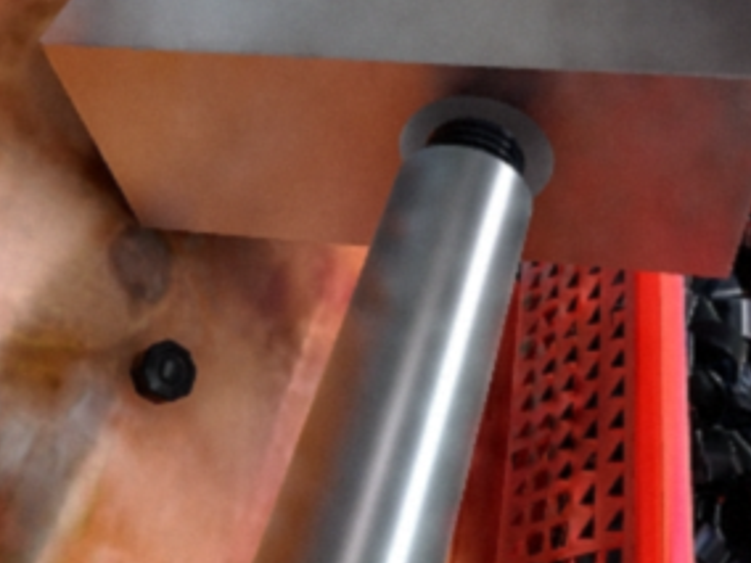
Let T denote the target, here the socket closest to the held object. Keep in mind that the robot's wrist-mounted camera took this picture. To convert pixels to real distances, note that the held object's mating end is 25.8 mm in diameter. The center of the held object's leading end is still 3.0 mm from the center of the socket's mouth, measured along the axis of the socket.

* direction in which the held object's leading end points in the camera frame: [0.24, -0.81, 0.53]
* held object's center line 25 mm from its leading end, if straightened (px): (455, 248)
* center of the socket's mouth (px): (475, 157)
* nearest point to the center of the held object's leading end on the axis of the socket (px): (473, 168)
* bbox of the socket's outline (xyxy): [399, 95, 553, 211]
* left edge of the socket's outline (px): (399, 141)
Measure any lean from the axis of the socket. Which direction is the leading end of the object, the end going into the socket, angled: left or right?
right
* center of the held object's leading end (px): (477, 149)
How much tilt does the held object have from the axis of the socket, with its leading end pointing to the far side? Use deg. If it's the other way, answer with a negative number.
-3.9
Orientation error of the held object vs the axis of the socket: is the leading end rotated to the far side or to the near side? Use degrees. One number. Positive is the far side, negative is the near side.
-3.9
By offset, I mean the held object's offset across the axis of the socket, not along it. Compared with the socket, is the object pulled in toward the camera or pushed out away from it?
Pulled in
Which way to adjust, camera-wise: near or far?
Far.
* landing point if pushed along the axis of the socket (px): (479, 139)
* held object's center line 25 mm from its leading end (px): (446, 252)
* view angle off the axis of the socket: 44.6 deg
